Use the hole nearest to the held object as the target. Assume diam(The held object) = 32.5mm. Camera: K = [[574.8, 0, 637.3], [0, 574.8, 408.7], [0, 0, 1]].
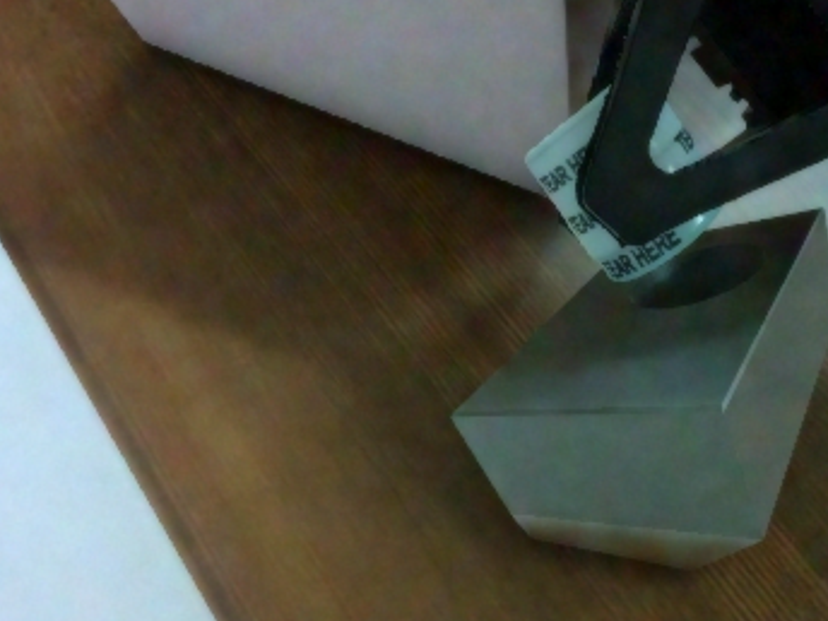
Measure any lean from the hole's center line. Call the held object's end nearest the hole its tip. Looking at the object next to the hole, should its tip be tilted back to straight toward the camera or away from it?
Its tip should be tilted back away from the camera.
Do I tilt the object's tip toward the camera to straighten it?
No.
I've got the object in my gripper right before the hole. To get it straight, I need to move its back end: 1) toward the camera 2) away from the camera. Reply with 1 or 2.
1
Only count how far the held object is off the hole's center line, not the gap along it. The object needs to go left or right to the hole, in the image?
Right
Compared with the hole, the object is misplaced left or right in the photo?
Left
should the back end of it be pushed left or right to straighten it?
right
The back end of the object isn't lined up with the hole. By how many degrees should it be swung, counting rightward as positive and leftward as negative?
+16°
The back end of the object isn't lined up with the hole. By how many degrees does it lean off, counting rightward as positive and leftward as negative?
-16°
